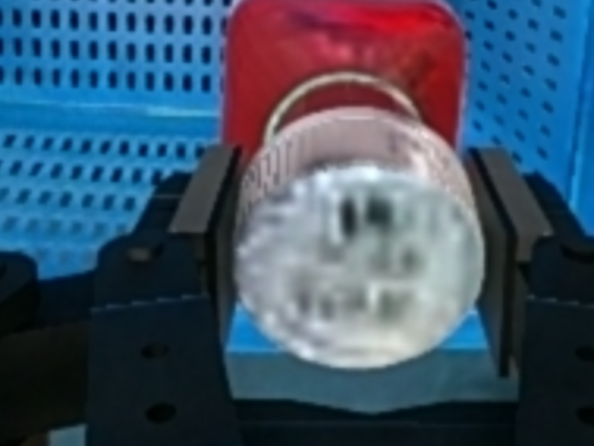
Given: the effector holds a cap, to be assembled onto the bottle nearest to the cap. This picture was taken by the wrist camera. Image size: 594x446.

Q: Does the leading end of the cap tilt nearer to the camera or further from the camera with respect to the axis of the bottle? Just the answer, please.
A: nearer

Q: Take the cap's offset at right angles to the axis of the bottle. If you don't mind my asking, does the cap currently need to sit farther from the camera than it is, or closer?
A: farther

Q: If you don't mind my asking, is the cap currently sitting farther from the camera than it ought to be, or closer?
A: closer
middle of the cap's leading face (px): [354, 211]
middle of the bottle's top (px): [351, 187]
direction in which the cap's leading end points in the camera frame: [0.00, -0.38, 0.93]
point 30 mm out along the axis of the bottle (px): [363, 263]
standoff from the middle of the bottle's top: 18.4 mm
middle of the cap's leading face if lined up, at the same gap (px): [358, 230]
